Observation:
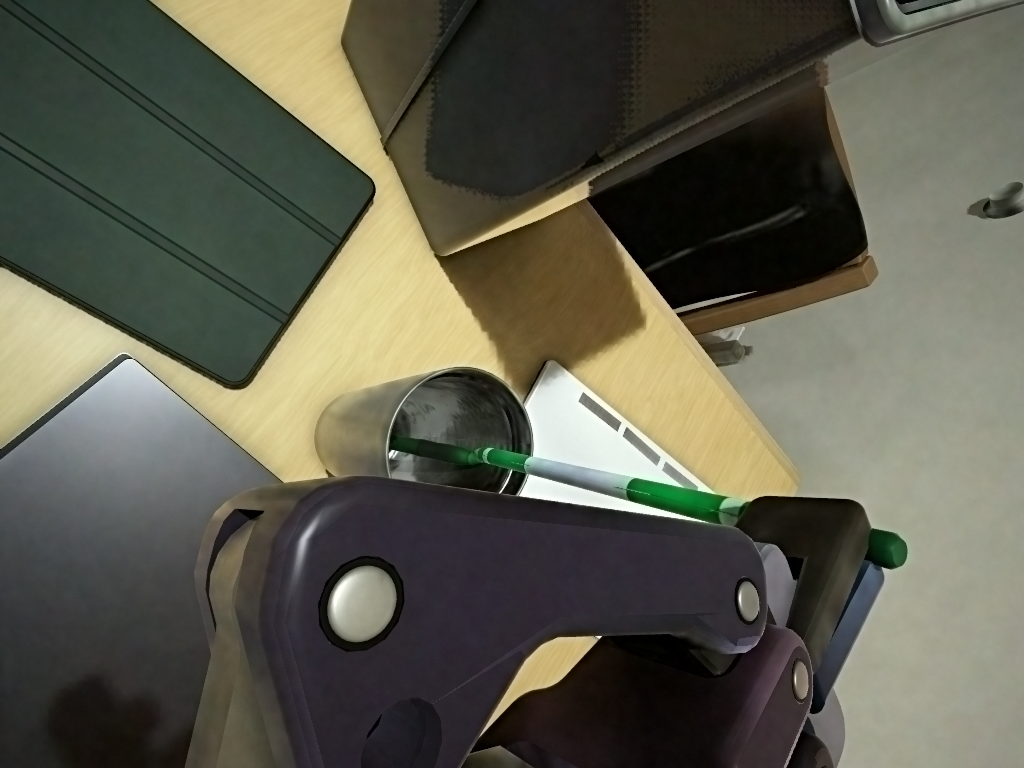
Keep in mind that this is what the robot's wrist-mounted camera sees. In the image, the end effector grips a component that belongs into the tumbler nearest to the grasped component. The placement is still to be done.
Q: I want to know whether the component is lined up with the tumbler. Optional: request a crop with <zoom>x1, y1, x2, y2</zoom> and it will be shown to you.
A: <zoom>320, 300, 650, 630</zoom>
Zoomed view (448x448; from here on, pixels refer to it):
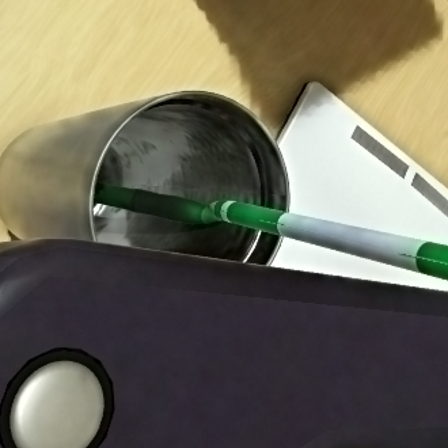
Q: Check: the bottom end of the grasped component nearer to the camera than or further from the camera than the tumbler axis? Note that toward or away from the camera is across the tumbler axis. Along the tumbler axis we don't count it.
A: further
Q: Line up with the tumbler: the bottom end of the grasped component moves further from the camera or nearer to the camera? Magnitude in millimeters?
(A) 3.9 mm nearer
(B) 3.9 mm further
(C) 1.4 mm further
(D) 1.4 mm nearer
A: A
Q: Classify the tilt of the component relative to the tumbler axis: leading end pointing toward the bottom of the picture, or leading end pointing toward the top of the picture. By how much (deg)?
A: up, 2.1°
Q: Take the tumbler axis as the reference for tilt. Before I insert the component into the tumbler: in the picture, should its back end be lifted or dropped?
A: Lifted
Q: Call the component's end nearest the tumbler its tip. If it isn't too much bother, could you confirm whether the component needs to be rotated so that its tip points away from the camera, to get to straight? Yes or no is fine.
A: No
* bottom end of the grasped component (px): (209, 206)
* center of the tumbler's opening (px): (197, 201)
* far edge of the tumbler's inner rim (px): (286, 214)
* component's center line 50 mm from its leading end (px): (277, 222)
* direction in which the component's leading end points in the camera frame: [-0.47, 0.02, 0.88]
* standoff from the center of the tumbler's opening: 2.2 mm
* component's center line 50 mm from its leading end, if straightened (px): (284, 217)
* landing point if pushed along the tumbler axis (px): (206, 206)
